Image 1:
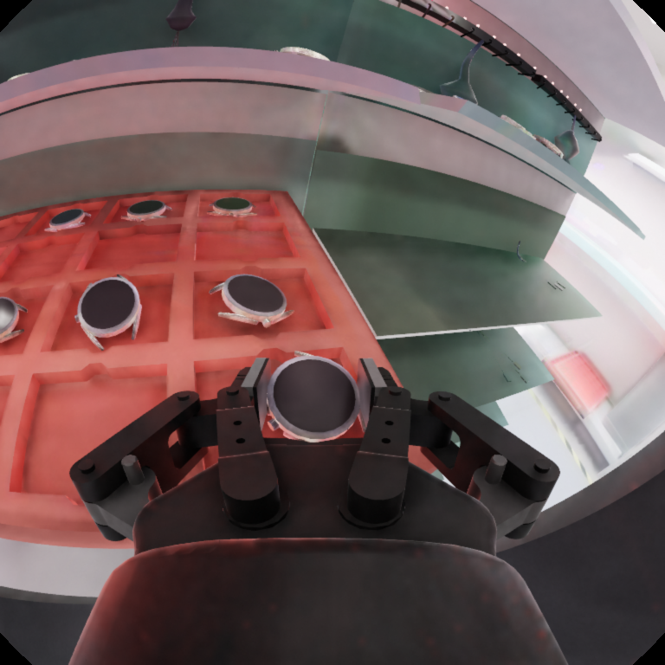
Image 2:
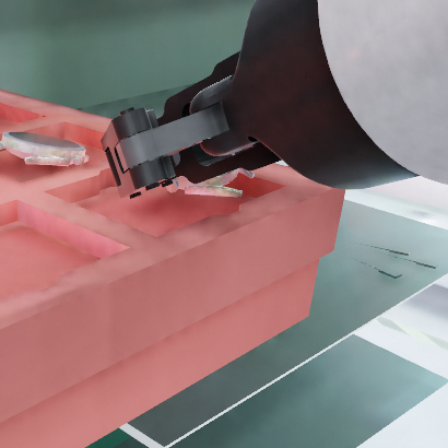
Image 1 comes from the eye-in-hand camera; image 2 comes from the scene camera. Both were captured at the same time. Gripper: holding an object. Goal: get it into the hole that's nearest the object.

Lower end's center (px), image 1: [311, 403]
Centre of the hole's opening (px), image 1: [286, 406]
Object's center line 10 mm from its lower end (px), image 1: [315, 394]
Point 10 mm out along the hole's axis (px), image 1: [288, 395]
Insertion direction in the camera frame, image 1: [-0.22, 0.71, 0.67]
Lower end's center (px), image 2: [187, 176]
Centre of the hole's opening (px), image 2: [165, 188]
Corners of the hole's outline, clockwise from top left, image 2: [36, 189], [166, 151], [295, 188], [164, 240]
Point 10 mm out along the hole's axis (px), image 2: [167, 168]
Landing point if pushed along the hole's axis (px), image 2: [186, 184]
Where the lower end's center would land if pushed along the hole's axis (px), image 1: [310, 407]

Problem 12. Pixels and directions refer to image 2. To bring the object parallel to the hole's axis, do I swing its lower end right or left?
Right

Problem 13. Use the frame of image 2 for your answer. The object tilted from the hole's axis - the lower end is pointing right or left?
Left

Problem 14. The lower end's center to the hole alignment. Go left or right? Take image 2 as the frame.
Left

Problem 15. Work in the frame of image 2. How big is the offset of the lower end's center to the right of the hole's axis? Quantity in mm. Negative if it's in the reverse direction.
10

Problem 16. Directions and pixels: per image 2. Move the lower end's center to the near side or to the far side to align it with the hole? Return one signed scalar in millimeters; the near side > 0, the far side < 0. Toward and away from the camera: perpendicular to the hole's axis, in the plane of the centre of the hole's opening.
8

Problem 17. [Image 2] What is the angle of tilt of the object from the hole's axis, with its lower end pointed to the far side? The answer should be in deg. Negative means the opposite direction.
6

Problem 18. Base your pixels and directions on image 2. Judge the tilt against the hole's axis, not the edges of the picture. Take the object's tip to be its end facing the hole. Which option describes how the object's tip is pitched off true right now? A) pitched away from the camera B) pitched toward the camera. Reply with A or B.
A

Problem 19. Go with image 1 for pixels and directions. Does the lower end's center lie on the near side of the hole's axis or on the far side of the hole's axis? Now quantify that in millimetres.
Far side, 3 mm

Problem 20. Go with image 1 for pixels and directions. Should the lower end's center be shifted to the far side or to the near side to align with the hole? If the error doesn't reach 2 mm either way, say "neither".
Near side
